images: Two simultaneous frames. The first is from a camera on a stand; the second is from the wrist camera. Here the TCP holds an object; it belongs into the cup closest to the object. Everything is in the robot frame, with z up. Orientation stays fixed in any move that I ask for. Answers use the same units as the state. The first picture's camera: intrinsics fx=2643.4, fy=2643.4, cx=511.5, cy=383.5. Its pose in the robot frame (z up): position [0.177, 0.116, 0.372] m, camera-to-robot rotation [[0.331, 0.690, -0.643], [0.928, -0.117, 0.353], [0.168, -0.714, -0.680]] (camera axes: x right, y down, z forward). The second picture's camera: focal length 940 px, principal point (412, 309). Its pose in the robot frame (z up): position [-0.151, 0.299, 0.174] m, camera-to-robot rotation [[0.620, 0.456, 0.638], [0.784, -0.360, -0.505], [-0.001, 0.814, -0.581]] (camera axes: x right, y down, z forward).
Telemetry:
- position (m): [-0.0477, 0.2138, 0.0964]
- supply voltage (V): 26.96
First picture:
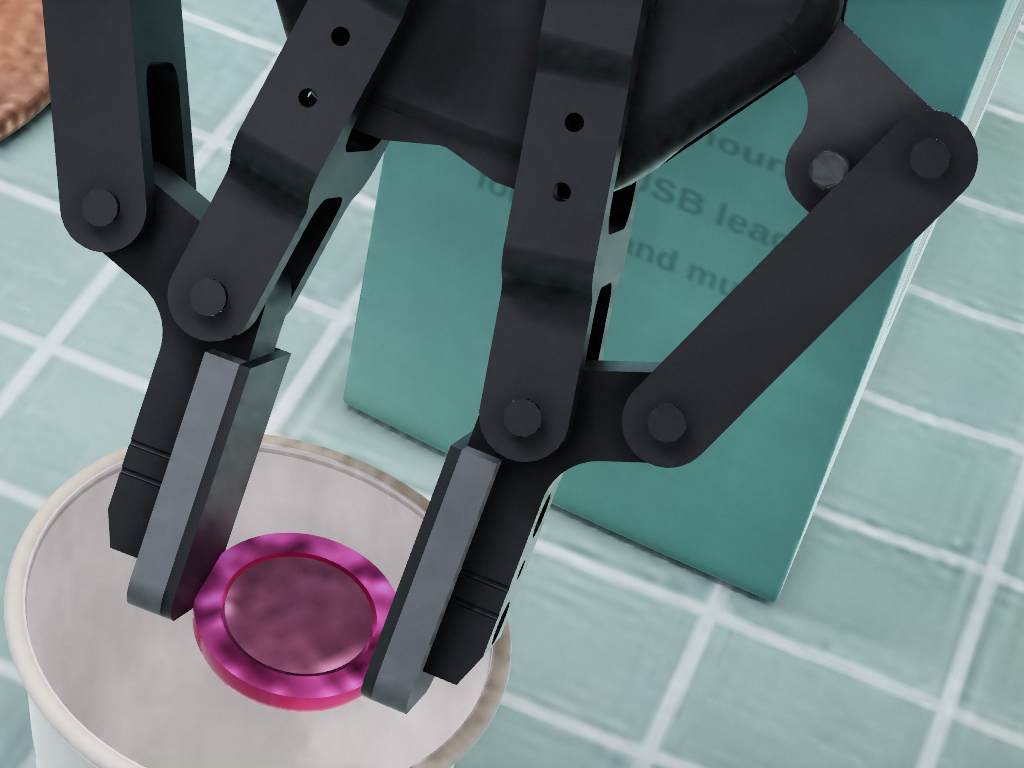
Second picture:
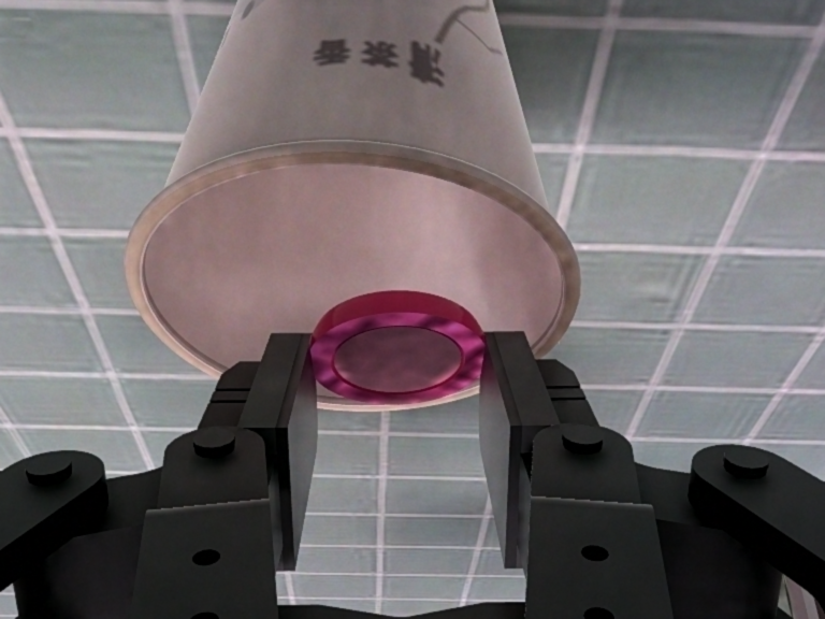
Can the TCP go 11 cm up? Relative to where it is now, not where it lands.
[0.0000, 0.0000, 0.1100]

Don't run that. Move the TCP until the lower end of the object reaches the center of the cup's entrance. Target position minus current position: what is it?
[-0.0087, -0.0019, -0.0018]
